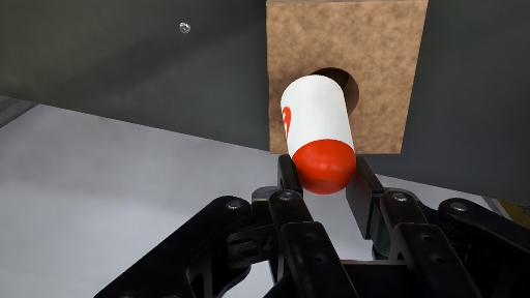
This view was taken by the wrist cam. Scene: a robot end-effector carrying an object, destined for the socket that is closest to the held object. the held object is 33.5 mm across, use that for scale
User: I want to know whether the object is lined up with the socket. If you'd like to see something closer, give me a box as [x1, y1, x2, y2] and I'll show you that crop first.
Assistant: [240, 60, 430, 250]
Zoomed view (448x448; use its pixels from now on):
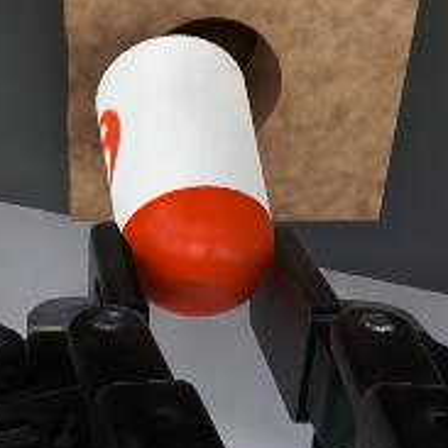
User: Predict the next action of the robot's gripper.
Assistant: Tilt the object's rear end 15° towards the camera, pivoting on its leading end. Move the object 9.1 mm right and 5.4 mm away from the camera. Then slide it straight in.
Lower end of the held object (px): (168, 91)
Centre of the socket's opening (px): (208, 87)
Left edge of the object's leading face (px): (99, 108)
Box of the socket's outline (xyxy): [136, 17, 281, 151]
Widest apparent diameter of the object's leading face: 144 px
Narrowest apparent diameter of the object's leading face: 112 px
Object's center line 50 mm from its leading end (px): (198, 254)
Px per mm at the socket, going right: 4.3
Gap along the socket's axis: 9.4 mm
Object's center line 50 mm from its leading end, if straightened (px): (188, 199)
